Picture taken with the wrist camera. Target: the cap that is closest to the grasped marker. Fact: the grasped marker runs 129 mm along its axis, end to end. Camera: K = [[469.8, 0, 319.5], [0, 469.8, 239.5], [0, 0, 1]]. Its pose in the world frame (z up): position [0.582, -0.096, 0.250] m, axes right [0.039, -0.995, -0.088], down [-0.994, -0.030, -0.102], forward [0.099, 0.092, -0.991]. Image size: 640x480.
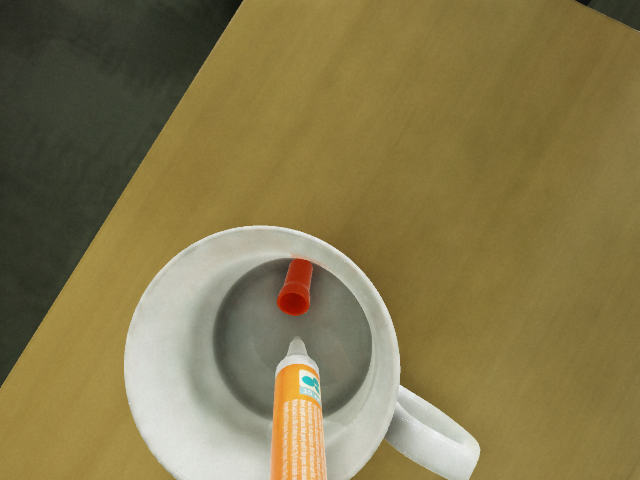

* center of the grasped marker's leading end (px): [297, 339]
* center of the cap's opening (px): [293, 303]
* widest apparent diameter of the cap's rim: 28 px
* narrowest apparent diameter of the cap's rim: 20 px
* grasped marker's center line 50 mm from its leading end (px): [297, 419]
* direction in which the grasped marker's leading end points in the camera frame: [-0.05, -0.33, 0.94]
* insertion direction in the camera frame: [0.10, -0.57, 0.82]
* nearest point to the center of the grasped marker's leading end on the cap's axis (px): [286, 333]
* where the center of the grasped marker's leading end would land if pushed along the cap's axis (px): [302, 308]
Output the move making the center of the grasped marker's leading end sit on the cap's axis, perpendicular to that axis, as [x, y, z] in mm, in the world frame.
[2.2, 4.4, 1.8]
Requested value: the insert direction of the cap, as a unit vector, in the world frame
[0.65, -0.01, -0.76]
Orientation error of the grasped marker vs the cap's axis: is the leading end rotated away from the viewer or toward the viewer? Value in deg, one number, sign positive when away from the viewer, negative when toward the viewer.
17
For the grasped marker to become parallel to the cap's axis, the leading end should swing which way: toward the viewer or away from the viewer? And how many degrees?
toward, 17°
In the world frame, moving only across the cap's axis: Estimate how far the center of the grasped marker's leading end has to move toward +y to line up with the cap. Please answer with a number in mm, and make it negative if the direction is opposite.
4
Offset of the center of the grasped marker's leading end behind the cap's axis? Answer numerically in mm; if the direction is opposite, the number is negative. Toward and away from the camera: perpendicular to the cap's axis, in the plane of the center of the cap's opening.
2
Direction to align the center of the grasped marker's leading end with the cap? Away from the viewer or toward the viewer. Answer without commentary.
toward
